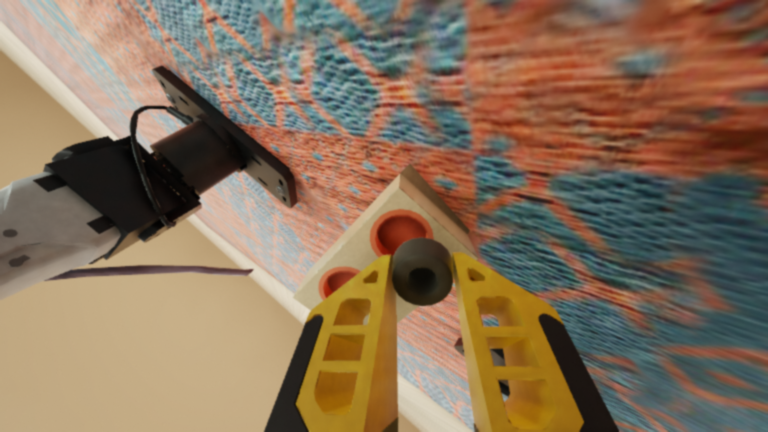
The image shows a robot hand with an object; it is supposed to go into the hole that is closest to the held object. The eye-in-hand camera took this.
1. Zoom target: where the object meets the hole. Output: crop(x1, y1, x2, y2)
crop(360, 170, 500, 310)
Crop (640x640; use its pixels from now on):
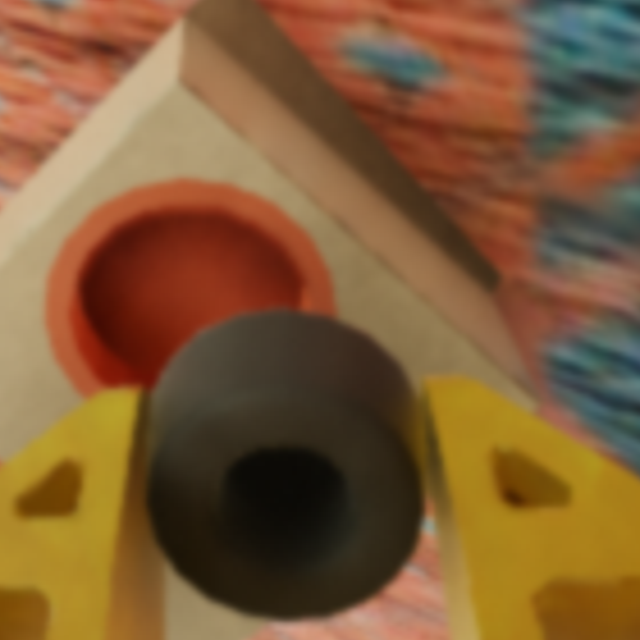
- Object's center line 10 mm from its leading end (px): x=283, y=487
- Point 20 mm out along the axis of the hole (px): x=185, y=408
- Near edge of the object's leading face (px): x=282, y=302
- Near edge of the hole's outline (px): x=183, y=203
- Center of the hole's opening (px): x=188, y=315
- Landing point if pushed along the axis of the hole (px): x=272, y=313
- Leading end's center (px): x=283, y=428
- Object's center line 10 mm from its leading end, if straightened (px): x=290, y=490
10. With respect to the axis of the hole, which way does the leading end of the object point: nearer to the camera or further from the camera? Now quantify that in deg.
Further, 2 deg
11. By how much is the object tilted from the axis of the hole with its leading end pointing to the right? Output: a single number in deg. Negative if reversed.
+3
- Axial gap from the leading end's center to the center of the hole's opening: 24 mm
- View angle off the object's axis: 30 deg
